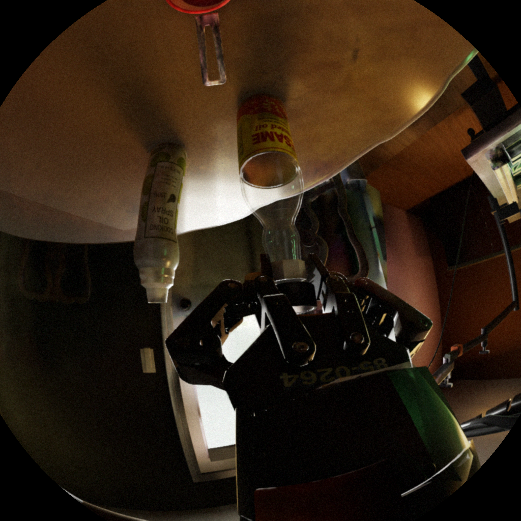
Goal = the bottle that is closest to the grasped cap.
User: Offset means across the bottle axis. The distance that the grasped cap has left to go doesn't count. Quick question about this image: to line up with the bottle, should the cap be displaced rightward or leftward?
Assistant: It should be displaced leftward.

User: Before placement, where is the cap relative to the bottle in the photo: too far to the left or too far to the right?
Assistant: It's too far to the right.

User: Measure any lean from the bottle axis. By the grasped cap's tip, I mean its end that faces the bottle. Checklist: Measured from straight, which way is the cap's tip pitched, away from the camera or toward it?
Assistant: The tip is pitched 11° away from the camera.

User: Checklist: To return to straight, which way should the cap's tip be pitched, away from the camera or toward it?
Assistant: The tip should be pitched 11° toward the camera.
